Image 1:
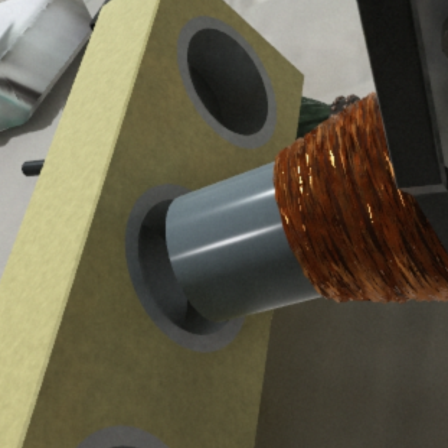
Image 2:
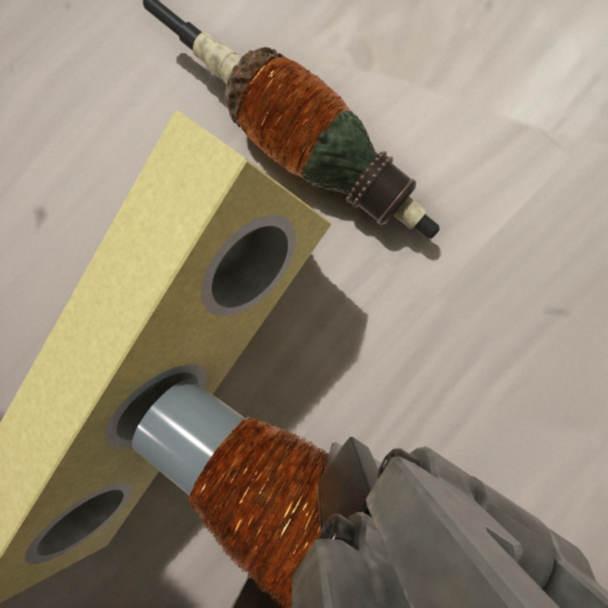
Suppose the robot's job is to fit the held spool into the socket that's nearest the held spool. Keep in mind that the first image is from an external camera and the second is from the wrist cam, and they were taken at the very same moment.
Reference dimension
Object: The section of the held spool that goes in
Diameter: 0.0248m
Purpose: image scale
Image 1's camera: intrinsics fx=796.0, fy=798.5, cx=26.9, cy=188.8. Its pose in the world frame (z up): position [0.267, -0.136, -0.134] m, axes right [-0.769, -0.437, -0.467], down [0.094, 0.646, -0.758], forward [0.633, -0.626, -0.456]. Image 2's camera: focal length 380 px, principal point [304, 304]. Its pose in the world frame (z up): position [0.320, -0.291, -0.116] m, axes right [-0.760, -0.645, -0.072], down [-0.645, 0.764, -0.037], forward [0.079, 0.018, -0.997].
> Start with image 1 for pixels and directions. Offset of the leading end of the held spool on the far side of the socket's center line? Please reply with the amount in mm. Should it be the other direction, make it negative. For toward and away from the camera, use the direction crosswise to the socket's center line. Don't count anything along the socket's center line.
-0.2
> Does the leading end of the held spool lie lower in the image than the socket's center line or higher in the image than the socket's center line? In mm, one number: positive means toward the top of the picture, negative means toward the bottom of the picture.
+0.6
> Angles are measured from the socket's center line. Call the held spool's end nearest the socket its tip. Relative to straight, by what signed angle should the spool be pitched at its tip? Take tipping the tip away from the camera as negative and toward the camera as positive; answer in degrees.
-12.5°
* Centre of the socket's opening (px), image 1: [189, 265]
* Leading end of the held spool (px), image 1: [201, 257]
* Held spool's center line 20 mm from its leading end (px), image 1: [300, 227]
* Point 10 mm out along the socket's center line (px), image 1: [229, 251]
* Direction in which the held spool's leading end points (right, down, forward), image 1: [-0.74, 0.32, 0.59]
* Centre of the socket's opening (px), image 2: [160, 406]
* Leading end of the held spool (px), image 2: [166, 414]
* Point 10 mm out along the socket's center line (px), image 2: [179, 430]
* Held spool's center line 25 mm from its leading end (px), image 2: [231, 465]
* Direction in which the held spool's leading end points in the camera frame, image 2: [-0.83, -0.50, 0.24]
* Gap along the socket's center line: 3.7 mm
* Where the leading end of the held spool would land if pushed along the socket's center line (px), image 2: [159, 406]
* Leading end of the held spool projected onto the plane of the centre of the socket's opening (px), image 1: [188, 262]
